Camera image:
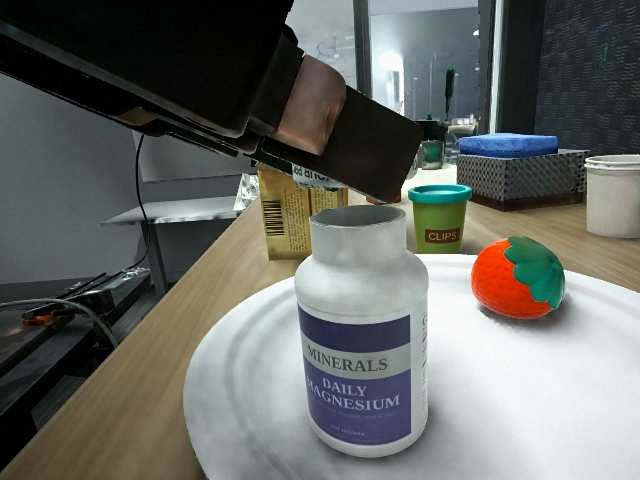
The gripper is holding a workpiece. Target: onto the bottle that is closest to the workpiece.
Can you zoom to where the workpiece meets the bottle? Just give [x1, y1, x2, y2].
[280, 100, 480, 300]
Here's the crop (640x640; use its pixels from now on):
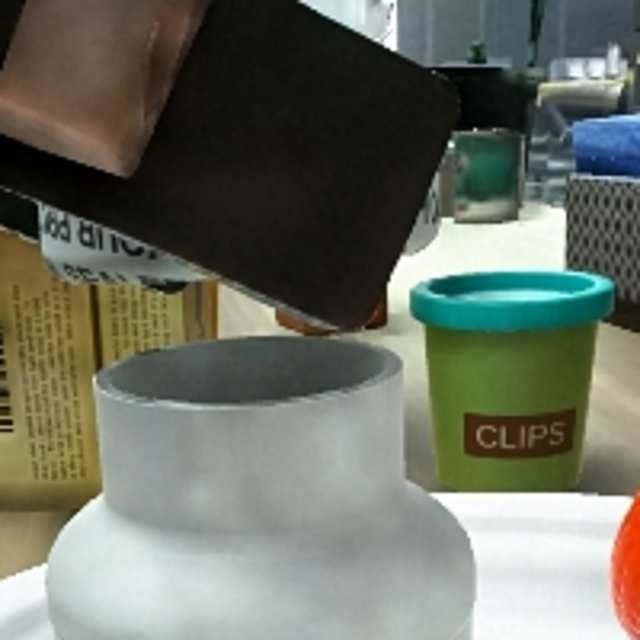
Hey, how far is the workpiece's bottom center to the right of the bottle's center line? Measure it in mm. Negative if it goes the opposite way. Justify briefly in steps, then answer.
Bottom at (240, 265), bottle at (245, 366)
Gap along the axis ≈ 10.6 mm
Pushed straight on, it lands at (244, 366)
Its miss has a component of 0.5 px to the left
Scale that way ≈ 9.63 px/mm
Offset = 0.5 / 9.63 = 0.1 mm
So: -0.1
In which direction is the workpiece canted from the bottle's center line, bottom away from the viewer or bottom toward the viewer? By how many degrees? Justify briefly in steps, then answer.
If it were straight, the workpiece would be seen about 82° from end-on
It's seen about 87° from end-on
Its tail end leans 87 - 82 = 5° away from the viewer, so its bottom points toward the viewer
So: toward, 5°
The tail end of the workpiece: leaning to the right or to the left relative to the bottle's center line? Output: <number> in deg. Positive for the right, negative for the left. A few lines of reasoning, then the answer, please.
Bottom at (240, 265)
10 mm back along its center line: (233, 164)
If it were straight, that would be at (235, 164)
The difference has a component of 1.9 px to the left
At about 10.08 px/mm, that's 1.9 / 10.08 = 0.2 mm
Its tail end leans asin(0.2 / 10) = 1° that way, so its bottom points to the right
So: -1
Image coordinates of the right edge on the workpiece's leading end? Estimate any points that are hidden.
(435, 249)
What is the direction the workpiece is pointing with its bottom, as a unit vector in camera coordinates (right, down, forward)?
[0.09, 0.98, 0.20]
